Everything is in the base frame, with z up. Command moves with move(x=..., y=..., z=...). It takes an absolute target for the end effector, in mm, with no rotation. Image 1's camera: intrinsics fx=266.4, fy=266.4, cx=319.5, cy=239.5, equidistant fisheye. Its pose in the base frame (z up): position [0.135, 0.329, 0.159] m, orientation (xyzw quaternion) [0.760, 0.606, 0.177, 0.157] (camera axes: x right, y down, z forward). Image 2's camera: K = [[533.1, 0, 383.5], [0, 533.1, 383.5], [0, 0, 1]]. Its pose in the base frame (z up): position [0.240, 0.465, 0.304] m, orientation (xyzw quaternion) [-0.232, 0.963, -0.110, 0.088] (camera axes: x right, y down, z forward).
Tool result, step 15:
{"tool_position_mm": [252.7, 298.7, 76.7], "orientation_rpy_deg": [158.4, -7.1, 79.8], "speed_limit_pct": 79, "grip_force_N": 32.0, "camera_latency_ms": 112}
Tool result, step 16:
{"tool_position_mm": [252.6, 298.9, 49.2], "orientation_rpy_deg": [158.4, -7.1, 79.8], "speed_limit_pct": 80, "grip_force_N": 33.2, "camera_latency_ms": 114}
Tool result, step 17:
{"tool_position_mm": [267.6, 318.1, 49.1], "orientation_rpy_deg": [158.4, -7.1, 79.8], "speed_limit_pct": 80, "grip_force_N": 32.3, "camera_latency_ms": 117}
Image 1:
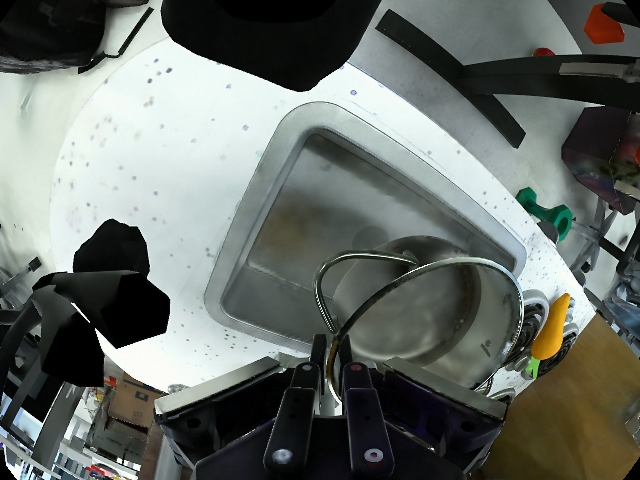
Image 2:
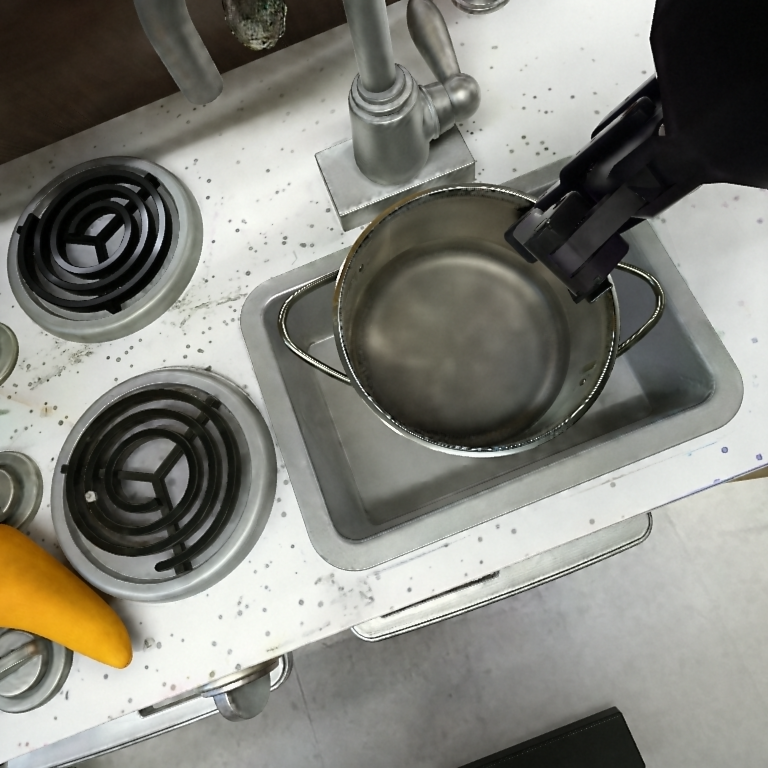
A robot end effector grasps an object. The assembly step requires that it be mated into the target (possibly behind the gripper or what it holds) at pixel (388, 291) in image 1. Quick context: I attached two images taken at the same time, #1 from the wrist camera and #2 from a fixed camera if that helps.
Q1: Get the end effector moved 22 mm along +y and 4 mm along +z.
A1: move(x=267.6, y=340.1, z=53.1)
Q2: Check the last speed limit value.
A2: 80%
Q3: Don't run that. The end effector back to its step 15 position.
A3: move(x=252.7, y=298.7, z=76.7)
